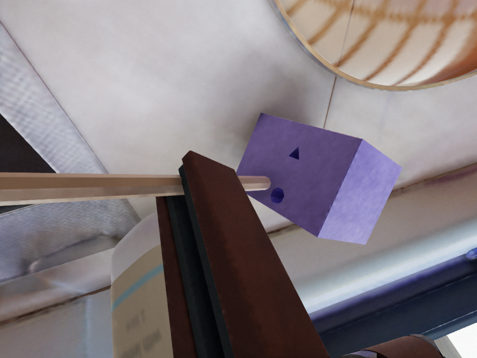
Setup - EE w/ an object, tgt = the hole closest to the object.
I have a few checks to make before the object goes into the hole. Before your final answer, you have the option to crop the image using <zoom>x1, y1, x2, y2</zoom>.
<zoom>200, 120, 300, 220</zoom>
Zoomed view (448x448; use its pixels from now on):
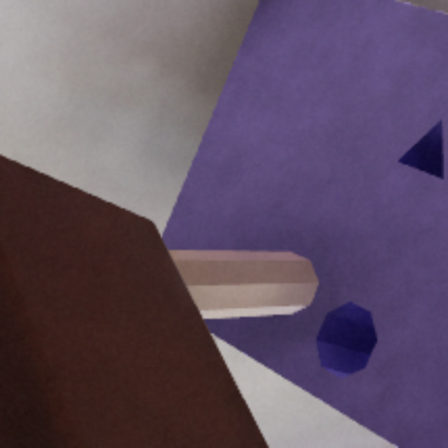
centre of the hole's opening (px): [345, 339]
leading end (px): [290, 282]
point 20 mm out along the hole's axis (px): [227, 306]
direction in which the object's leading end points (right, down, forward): [0.53, 0.00, 0.85]
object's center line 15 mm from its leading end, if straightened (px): [194, 252]
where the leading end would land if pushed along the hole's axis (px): [355, 303]
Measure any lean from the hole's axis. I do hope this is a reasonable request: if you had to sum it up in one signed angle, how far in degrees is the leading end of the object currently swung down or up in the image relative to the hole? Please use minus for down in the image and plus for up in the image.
+9°
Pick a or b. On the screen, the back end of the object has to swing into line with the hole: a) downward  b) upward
b
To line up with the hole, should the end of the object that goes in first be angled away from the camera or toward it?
toward
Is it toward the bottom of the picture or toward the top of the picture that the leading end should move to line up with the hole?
down
